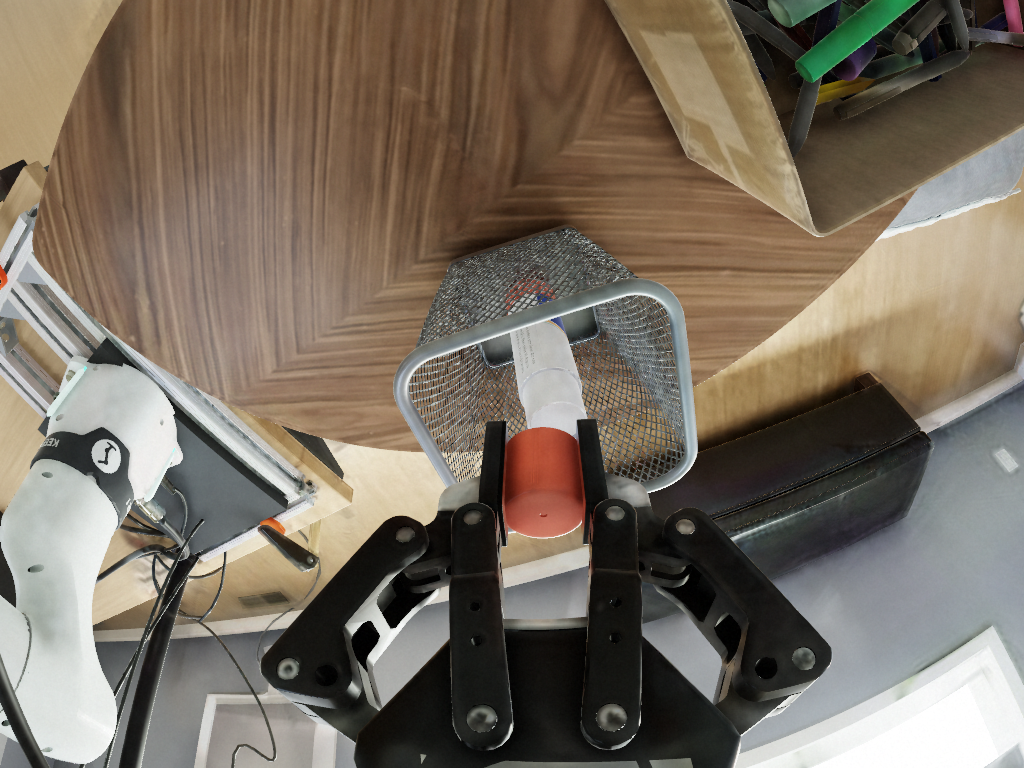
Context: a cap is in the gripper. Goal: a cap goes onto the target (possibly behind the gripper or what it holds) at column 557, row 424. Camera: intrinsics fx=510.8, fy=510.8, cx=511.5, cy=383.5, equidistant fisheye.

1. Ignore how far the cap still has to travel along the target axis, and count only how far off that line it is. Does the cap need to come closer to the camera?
No.
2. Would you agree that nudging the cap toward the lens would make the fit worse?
Yes
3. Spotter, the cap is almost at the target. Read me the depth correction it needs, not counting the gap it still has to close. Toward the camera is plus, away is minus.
-6.8 mm
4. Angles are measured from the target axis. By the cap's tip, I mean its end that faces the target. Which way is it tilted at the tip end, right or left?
right
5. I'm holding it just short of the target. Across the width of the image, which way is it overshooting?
To the left.
